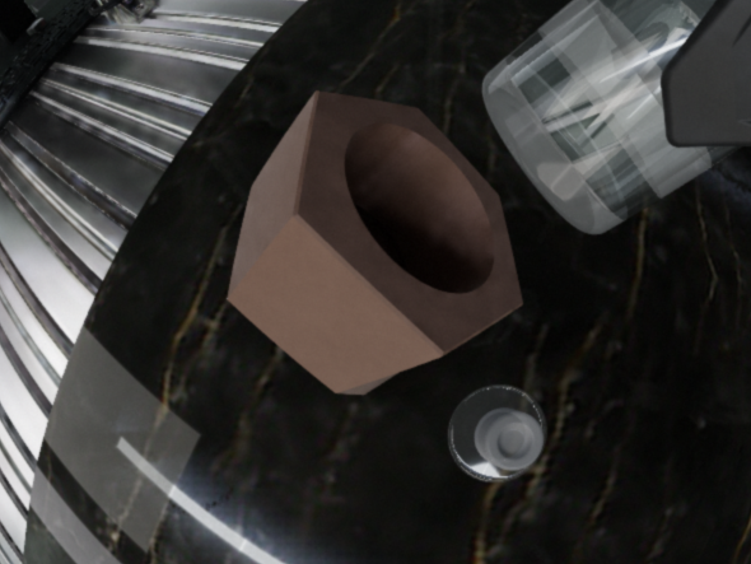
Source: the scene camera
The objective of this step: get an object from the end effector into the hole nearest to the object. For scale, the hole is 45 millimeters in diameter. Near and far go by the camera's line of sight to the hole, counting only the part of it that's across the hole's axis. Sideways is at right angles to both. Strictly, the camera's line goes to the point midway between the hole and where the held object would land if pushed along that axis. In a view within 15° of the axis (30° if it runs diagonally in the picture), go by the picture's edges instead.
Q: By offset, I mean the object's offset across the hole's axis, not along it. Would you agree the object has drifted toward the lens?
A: No

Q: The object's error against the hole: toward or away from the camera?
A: Away

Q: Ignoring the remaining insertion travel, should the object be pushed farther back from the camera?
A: No.

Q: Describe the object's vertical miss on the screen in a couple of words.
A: Too far down

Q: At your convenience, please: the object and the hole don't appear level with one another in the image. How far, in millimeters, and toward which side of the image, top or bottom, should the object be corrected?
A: Toward the top, 6.7 mm

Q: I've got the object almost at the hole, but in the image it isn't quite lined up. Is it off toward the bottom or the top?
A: bottom
